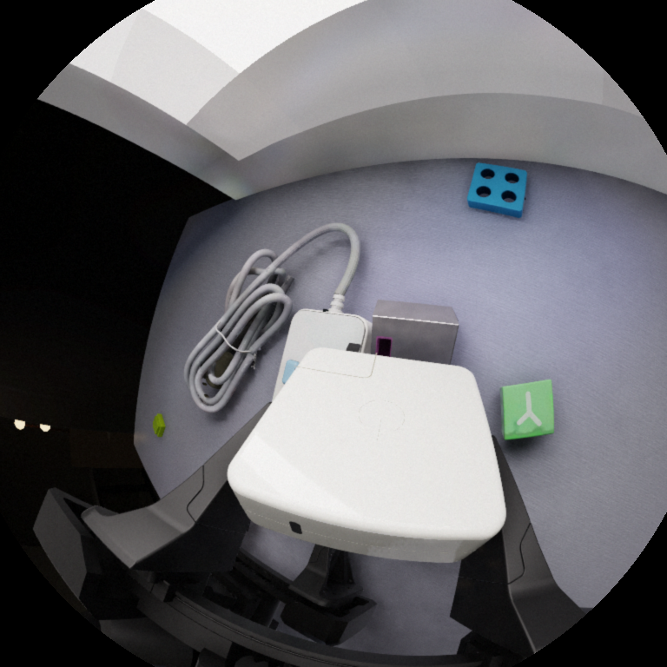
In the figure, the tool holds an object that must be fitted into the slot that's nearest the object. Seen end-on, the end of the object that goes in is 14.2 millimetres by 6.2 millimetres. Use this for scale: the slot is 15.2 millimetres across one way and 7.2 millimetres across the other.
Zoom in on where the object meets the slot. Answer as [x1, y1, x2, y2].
[290, 310, 420, 440]
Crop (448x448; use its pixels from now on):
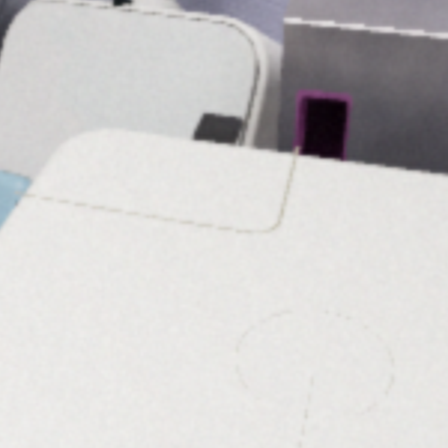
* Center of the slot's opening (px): [320, 142]
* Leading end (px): [221, 155]
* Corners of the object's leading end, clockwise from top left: [202, 110], [244, 116], [238, 197], [198, 191]
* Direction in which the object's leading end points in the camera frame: [0.26, -0.43, 0.87]
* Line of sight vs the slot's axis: 31 degrees
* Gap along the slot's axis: 6.4 mm
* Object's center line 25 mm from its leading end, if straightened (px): [182, 256]
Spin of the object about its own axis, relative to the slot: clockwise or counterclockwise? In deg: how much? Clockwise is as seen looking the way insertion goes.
2 degrees clockwise
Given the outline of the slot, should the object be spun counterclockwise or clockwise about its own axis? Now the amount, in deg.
2 degrees counterclockwise
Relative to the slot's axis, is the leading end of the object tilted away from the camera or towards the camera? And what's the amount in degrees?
1 degree away
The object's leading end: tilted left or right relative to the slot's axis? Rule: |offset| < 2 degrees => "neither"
neither
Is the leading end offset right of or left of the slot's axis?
Left
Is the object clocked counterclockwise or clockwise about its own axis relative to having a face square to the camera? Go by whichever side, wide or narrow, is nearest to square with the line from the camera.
Counterclockwise
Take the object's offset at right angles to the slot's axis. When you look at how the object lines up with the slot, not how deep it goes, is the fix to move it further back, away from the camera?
No
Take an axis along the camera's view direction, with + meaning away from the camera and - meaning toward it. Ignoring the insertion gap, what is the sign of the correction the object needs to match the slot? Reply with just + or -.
-
